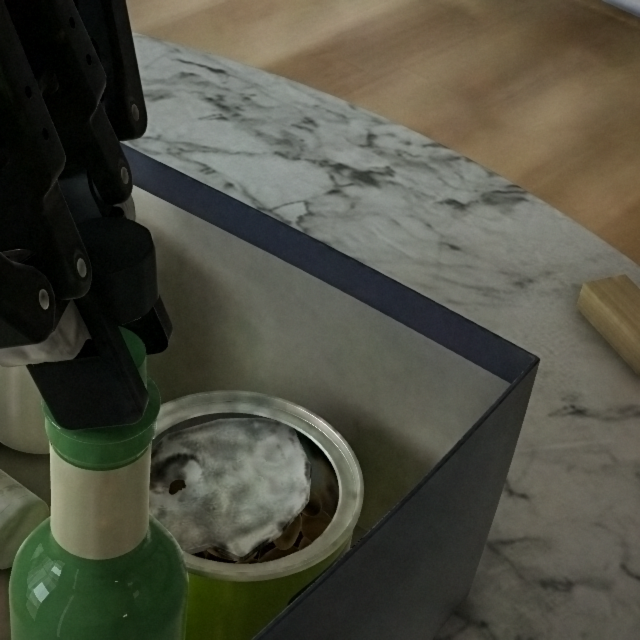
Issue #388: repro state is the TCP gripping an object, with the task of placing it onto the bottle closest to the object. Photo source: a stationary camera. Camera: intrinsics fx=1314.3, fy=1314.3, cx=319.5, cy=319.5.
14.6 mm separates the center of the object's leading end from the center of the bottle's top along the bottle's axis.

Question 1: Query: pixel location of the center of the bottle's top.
[102, 350]

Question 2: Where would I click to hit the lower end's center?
[108, 297]

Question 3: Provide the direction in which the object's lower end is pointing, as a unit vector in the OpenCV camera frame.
[-0.01, 0.78, 0.62]

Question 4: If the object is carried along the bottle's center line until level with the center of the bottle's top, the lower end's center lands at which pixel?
[107, 347]

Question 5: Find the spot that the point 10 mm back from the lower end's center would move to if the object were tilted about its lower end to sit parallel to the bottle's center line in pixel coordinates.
[108, 261]

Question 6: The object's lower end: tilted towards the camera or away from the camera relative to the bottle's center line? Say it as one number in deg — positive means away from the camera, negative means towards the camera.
-1.2

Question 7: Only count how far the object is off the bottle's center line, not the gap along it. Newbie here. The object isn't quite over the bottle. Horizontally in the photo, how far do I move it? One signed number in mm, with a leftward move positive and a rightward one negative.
+1.2 mm

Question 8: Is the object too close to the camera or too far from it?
Too far

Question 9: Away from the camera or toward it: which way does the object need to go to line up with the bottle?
toward

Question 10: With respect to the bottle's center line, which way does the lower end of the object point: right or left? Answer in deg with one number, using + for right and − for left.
6.0

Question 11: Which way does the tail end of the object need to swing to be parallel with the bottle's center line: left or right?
Right
